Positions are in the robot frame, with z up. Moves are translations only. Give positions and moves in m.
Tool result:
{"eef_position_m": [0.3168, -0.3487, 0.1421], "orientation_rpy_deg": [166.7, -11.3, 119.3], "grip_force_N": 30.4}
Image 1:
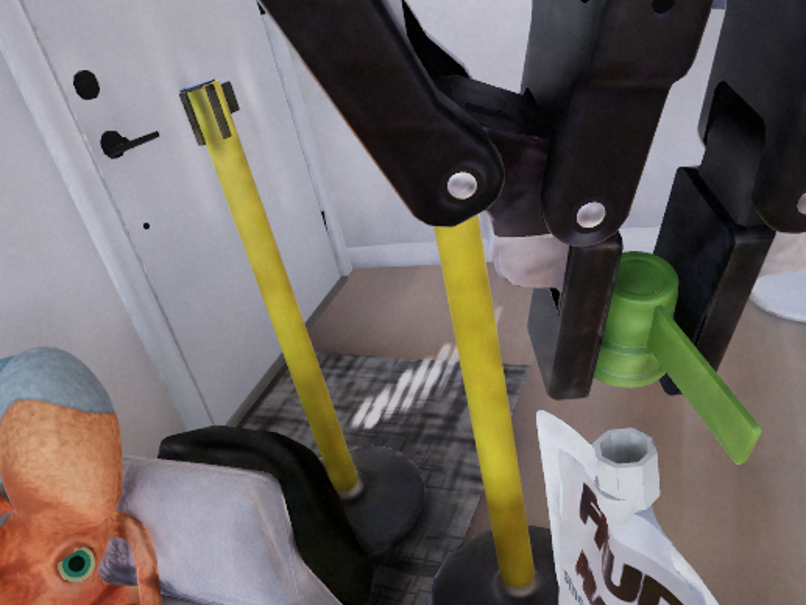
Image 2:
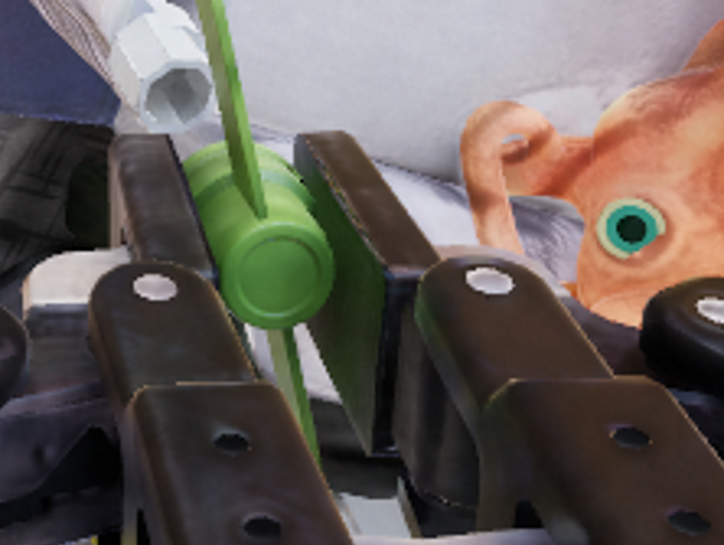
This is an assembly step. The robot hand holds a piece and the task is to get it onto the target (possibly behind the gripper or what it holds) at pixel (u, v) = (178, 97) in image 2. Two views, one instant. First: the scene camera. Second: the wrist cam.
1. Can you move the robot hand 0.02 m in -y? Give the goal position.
[0.3168, -0.3687, 0.1421]
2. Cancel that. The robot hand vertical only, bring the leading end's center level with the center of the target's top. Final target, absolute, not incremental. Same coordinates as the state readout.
[0.3168, -0.3487, 0.1189]
